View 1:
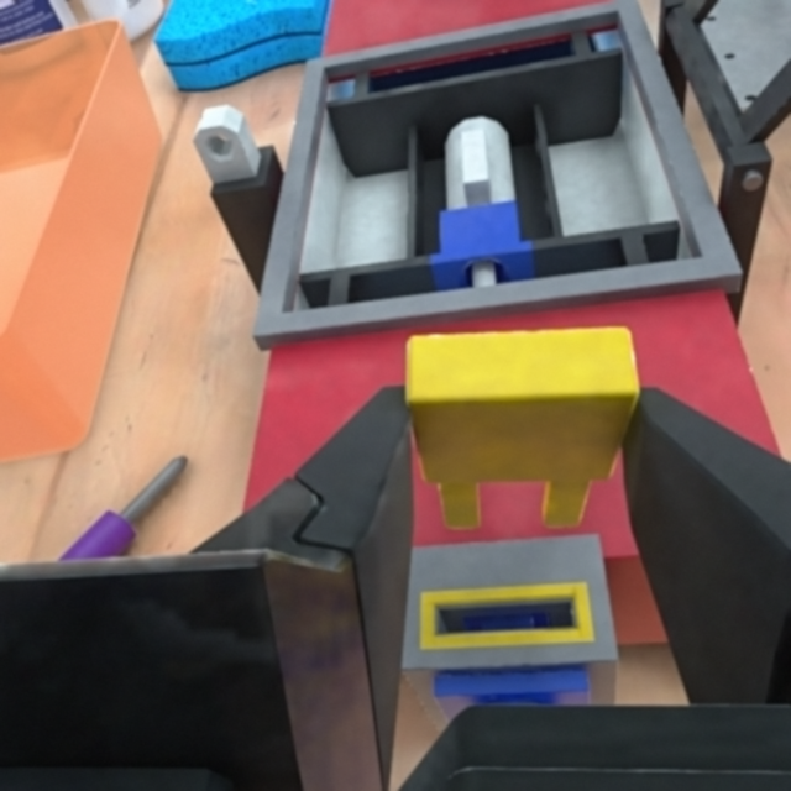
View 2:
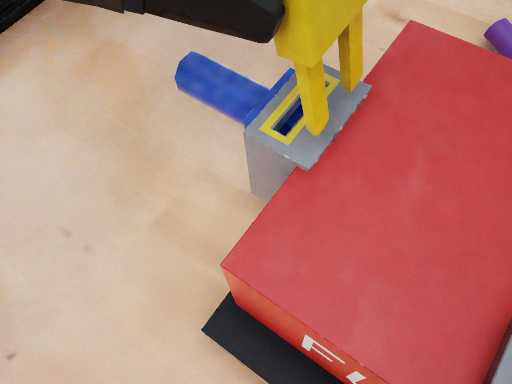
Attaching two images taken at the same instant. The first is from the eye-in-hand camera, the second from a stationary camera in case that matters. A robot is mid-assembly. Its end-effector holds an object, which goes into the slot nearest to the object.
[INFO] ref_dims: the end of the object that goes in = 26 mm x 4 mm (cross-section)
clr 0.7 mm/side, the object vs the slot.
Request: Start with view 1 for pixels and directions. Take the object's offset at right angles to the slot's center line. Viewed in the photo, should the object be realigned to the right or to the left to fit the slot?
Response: Left
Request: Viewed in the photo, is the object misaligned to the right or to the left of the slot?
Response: Right
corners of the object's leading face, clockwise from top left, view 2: (353, 80), (359, 82), (317, 138), (310, 135)
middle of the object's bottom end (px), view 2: (335, 108)
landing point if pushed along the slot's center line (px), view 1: (515, 548)
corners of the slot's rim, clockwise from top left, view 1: (434, 604), (574, 595), (578, 627), (434, 635)
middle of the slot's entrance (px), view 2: (300, 104)
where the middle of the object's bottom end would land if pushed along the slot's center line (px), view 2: (332, 129)
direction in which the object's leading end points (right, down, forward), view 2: [0.22, 0.47, 0.86]
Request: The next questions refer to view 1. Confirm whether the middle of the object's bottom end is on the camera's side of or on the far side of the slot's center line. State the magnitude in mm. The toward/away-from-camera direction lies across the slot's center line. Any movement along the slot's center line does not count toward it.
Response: 14.1 mm to the far side
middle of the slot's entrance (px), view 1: (503, 615)
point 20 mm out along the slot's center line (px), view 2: (303, 61)
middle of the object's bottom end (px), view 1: (510, 524)
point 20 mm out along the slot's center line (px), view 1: (493, 572)
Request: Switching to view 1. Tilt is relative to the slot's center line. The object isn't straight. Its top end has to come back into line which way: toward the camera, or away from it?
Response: away
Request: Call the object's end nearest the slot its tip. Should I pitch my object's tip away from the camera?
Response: No.
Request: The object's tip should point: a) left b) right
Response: b
